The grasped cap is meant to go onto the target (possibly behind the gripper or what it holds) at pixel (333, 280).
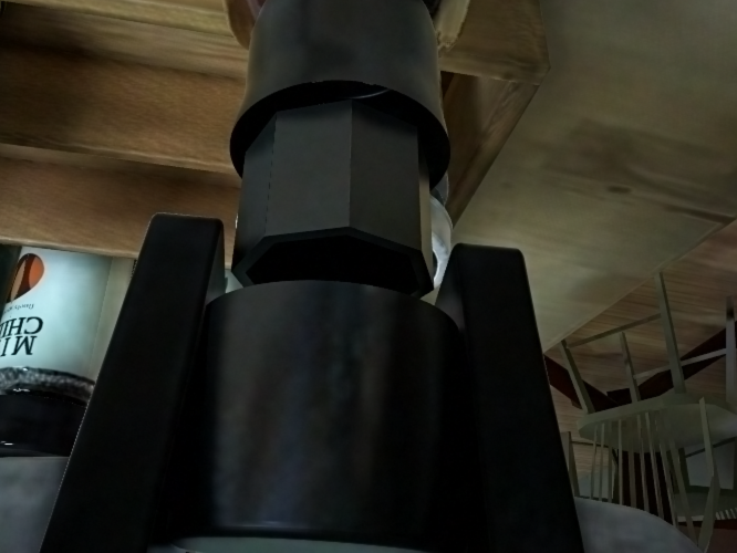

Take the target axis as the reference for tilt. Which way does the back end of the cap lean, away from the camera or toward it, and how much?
Away from the camera, 3 degrees.

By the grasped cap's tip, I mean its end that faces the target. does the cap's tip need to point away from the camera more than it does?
yes
